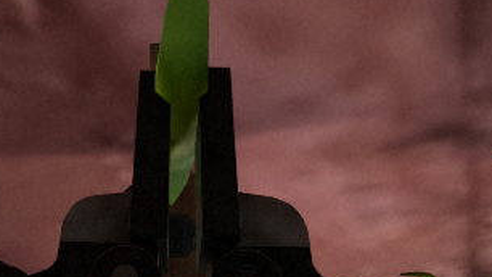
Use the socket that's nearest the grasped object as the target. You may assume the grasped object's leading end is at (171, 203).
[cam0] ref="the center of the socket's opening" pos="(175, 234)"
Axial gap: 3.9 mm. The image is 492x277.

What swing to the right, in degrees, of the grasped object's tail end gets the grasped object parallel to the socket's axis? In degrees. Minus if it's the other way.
-1
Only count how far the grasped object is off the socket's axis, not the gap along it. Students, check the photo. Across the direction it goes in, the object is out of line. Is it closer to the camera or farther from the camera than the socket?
Farther
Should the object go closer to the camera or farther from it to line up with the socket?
Closer
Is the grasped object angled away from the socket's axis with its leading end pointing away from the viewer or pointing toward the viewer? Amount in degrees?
Away, 2°
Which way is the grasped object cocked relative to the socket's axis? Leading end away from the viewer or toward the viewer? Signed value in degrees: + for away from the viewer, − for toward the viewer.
+2
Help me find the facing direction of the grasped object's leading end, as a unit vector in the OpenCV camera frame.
[-0.01, 0.54, 0.84]
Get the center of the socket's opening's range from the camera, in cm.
16.1 cm
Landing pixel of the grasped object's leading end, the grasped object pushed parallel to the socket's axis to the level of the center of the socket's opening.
(171, 209)
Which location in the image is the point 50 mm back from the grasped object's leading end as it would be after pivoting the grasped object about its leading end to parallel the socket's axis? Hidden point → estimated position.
(174, 104)
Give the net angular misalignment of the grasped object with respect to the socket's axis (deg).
2°
